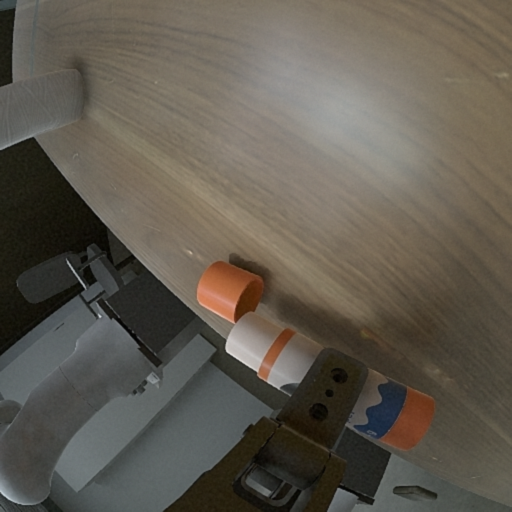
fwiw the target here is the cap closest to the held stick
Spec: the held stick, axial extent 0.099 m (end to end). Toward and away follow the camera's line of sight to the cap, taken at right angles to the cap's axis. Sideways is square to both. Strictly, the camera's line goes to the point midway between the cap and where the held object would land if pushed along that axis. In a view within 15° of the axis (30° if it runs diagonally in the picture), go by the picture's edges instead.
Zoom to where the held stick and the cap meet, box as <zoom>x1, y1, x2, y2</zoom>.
<zoom>170, 230, 400, 460</zoom>
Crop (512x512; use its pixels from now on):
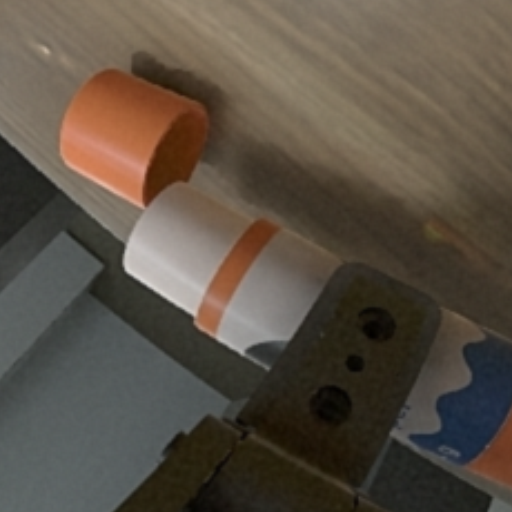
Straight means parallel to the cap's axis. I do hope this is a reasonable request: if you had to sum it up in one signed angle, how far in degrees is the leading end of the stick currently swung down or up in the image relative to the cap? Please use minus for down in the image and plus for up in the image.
+3°
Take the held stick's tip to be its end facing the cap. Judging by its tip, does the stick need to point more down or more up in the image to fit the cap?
down
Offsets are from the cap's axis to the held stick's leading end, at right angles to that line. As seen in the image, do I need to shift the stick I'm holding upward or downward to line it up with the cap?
upward
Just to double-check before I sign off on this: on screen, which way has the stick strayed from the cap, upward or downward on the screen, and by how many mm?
Downward, 16.4 mm
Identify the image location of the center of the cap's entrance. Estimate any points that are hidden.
[177, 159]
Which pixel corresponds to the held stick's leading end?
[157, 228]
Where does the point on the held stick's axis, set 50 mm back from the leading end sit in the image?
[353, 339]
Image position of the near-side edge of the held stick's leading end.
[137, 221]
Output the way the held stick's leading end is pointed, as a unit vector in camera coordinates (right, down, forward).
[-0.82, -0.38, 0.44]
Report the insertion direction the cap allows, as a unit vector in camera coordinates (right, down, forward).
[-0.85, -0.33, 0.42]
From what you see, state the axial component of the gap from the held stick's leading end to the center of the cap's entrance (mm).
3.4 mm
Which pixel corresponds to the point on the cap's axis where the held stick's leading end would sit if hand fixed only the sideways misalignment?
[190, 164]
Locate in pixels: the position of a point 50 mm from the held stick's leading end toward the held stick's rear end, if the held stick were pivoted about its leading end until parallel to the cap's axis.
[360, 327]
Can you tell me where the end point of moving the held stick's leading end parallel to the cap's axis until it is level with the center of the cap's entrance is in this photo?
[145, 221]
